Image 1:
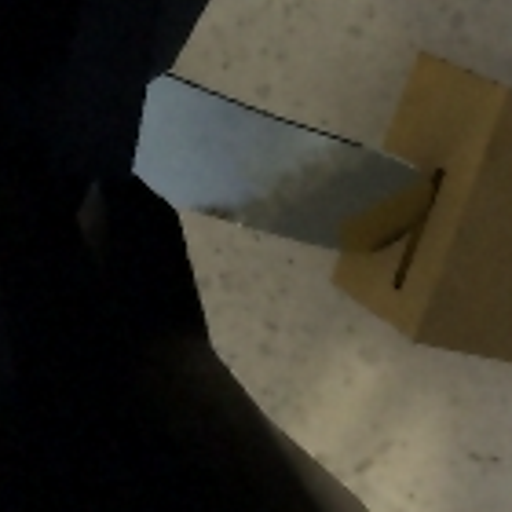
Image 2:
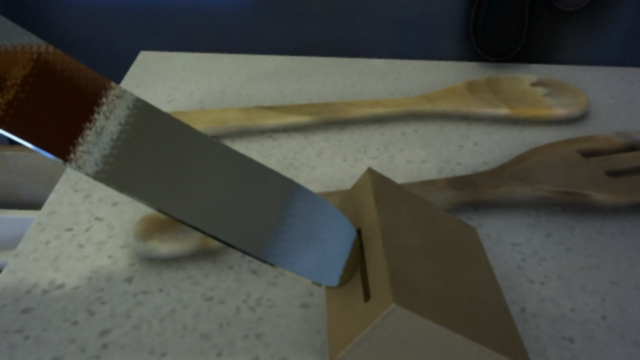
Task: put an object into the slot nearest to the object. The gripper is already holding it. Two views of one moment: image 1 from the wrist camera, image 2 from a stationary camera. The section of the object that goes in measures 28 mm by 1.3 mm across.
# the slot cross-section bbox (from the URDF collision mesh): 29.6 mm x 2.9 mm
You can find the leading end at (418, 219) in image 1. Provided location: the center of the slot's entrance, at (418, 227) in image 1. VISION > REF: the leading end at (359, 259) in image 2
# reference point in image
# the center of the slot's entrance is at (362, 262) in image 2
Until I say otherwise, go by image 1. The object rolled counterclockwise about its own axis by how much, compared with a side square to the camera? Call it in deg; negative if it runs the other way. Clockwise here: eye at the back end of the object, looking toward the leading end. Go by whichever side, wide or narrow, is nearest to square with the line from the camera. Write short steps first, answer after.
Across its leading end, its midline runs from (402, 239) to (435, 200)
Square to the camera, that would run from (413, 247) to (423, 192)
So it's rolled about 33° clockwise
Answer: -33
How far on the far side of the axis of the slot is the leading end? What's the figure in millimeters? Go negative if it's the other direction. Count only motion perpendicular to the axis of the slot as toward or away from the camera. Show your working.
Image 1: leading end at (418, 219), slot at (418, 227)
Image 2: leading end at (359, 259), slot at (362, 262)
Let g be the gap along the axis, d the offset away from image 1's camera, and s the offset downward in image 1
s ≈ -1.7 mm
In image 1 it looks 0.3 mm out along the axis: 0.6 g + 0.8 d = 0.3
In image 2 it looks 1.0 mm out along the axis: 0.89 g + 0.18 d - 0.43 s = 1.0
Solving: g = 0.3 mm, d = 0.2 mm
Answer: 0.2
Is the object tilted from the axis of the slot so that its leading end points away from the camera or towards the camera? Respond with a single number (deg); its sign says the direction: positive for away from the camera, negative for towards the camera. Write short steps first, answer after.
Leading end at (418, 219)
50 mm back along its center line: (271, 177)
If it were straight, that would be at (273, 176)
The difference has a component of 1.4 px away from the camera
At about 3.52 px/mm, that's 1.4 / 3.52 = 0.4 mm
Its back end leans asin(0.4 / 50) = 0° that way
Answer: 0
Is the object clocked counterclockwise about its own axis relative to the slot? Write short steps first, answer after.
Across its leading end, its midline runs from (402, 239) to (435, 200)
Matched to the slot, that would run from (409, 245) to (428, 194)
So it's rolled about 21° clockwise
Answer: no
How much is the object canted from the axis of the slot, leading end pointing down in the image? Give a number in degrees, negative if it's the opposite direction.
0
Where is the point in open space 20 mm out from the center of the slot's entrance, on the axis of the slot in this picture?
(363, 212)
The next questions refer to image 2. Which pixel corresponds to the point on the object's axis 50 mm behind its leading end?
(200, 182)
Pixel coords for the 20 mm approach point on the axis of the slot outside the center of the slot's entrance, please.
(302, 233)
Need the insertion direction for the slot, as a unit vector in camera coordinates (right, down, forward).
[0.83, 0.45, 0.34]
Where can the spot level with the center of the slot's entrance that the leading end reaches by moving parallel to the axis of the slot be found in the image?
(360, 259)
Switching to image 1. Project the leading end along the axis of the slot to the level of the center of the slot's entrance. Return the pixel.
(419, 220)
